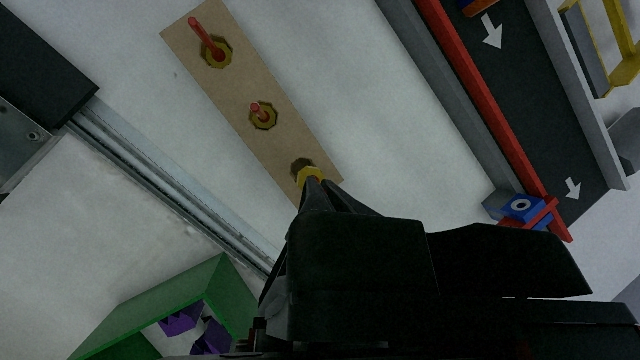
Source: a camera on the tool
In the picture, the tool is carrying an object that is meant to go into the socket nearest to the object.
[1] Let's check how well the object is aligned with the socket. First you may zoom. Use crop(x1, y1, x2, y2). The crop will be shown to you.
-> crop(280, 130, 380, 230)
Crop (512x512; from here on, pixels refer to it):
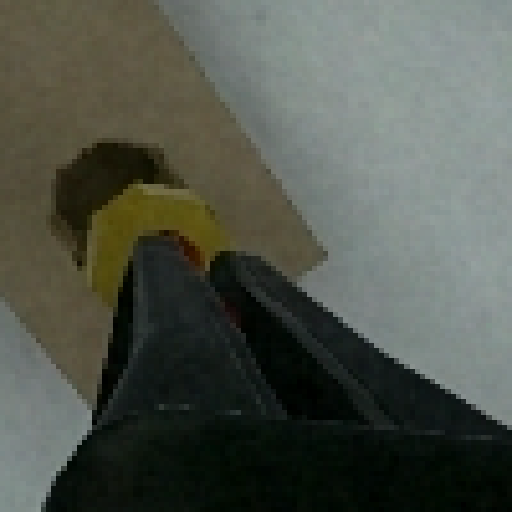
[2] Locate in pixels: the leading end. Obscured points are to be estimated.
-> (137, 231)
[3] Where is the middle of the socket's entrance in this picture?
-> (119, 208)
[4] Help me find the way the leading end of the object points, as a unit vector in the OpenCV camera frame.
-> [-0.20, -0.20, 0.96]
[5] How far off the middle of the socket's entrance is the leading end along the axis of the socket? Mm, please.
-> Unclear when looking along the axis: about 0 to 21 mm. A look from the side would settle it.
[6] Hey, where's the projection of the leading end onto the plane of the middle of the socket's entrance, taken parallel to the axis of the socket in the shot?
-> (126, 214)
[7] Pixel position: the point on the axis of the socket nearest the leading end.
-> (129, 224)
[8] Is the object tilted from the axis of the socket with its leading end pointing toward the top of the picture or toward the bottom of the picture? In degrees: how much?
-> Can't tell exactly from this view: probably between 35.0° up and 39.0° down. A closer look or another angle would help.
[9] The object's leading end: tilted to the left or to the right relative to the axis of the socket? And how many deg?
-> Can't tell exactly from this view: probably between 44.0° left and 31.0° right. I'd look again from closer, or from another side.
